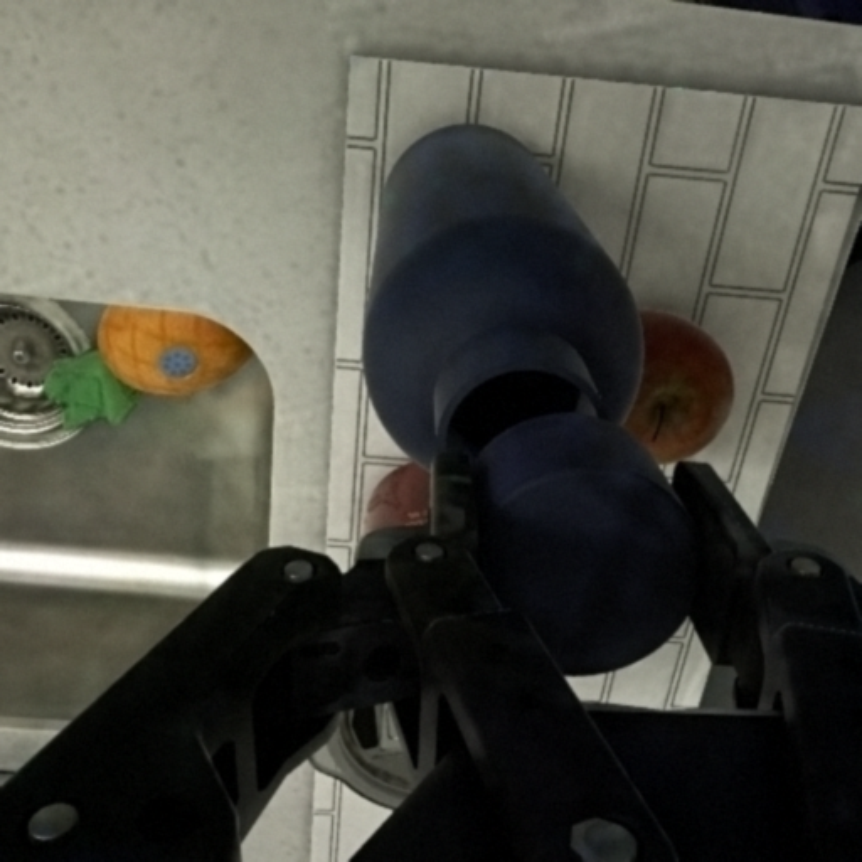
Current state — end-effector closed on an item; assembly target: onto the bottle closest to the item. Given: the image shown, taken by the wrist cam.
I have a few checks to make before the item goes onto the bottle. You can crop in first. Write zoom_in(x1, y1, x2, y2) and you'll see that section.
zoom_in(310, 230, 760, 680)
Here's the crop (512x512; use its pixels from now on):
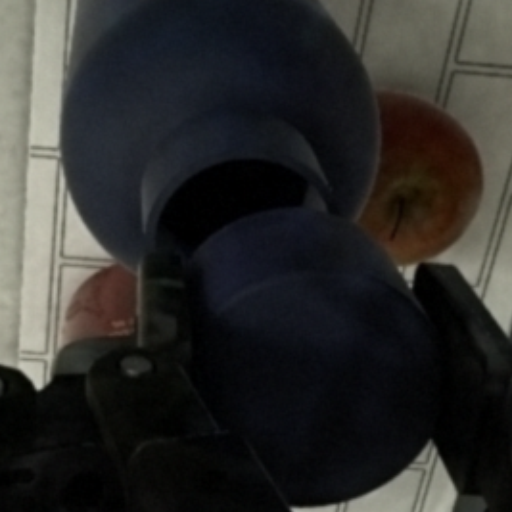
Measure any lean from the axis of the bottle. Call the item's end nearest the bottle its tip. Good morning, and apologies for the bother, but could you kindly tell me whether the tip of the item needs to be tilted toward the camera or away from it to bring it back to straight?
Toward
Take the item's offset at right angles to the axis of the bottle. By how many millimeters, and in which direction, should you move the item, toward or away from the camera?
11.4 mm toward the camera
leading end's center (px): [285, 317]
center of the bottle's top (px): [243, 240]
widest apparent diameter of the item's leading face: 239 px
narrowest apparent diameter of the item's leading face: 211 px
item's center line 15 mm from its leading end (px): [298, 357]
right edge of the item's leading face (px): [402, 286]
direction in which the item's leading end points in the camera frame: [0.00, -0.36, 0.93]
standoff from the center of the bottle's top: 10.8 mm
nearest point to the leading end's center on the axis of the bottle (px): [250, 268]
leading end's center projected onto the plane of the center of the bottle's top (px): [277, 286]
